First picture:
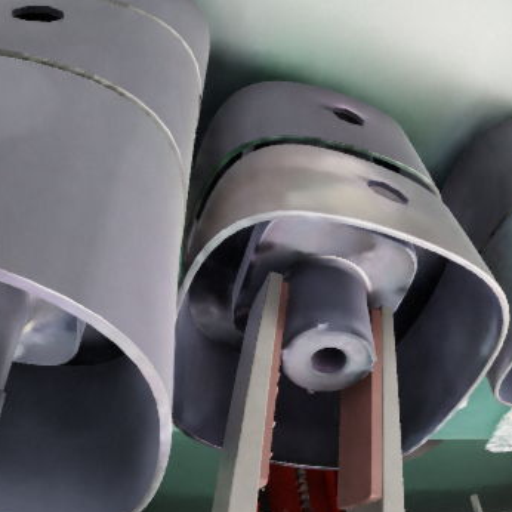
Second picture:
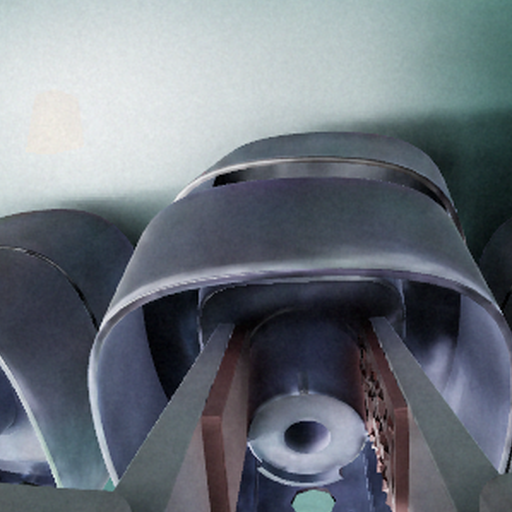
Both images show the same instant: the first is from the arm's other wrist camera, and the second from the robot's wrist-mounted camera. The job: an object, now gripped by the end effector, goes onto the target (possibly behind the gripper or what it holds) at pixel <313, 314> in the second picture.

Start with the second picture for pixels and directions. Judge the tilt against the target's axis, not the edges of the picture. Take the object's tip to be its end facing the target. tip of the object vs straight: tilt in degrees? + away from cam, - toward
-6.2°

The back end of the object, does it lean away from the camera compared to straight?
Yes

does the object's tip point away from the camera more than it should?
no

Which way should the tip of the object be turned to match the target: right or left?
Right

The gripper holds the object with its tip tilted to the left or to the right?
The tip is tilted to the left.

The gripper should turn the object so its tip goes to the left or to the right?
So the tip goes to the right.

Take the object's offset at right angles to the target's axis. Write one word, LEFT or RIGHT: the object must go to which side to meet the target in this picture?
RIGHT
